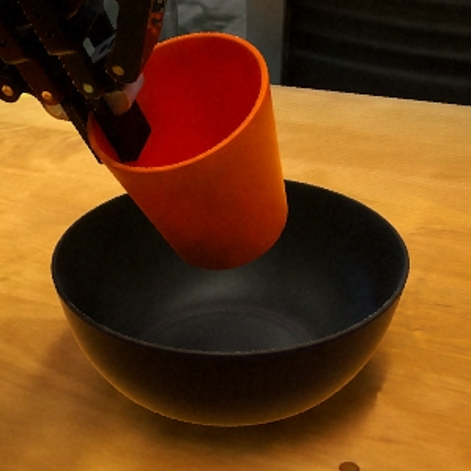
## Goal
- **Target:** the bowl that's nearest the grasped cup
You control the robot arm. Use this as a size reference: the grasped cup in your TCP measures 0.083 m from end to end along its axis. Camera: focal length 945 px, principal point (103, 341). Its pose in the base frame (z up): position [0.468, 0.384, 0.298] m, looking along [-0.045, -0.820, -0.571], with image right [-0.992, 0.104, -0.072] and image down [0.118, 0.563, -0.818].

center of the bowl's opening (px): (226, 251)
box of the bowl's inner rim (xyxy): [55, 176, 405, 350]
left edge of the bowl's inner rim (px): (56, 252)
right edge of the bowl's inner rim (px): (403, 249)
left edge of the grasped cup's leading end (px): (176, 236)
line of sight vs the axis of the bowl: 60 degrees
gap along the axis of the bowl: 14.2 mm
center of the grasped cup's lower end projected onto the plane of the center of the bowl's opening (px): (230, 251)
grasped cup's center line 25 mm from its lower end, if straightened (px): (230, 177)
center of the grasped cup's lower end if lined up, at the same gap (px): (226, 225)
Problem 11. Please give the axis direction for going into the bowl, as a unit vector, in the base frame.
[0.00, 0.00, -1.00]
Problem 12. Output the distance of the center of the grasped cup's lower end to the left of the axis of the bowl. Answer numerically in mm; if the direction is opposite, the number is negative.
-1.9
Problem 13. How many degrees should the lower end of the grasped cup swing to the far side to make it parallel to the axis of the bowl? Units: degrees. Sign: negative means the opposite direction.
-22
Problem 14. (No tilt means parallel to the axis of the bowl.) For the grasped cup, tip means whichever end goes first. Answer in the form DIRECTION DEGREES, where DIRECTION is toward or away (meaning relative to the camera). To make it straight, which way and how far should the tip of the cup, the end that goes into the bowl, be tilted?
toward 22
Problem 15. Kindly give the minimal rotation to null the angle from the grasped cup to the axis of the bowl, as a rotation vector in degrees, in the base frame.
[17, -21, 0]
